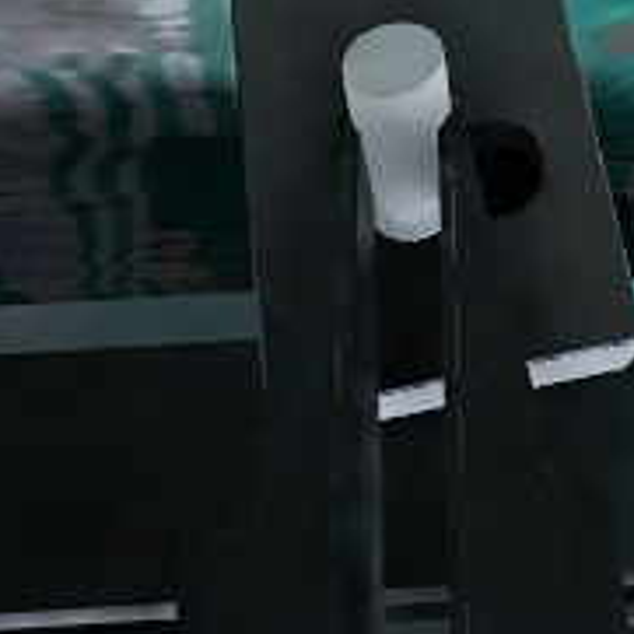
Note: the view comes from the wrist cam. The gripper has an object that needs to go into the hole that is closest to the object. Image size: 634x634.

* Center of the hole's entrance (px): (490, 166)
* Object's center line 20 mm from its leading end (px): (383, 72)
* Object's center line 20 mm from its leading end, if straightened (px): (396, 160)
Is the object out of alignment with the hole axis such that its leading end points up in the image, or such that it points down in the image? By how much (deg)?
Down, 24 deg
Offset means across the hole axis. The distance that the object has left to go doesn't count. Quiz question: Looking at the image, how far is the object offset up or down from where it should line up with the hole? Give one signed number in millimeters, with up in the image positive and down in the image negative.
-5 mm
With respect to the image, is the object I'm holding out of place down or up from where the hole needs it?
down
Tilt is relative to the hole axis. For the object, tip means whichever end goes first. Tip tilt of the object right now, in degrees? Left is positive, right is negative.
-4°
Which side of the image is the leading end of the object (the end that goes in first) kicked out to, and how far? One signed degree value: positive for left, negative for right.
-4°
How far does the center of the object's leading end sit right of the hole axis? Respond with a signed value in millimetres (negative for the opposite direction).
-8
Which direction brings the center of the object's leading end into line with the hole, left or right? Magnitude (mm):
Right, 8 mm
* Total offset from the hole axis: 9 mm
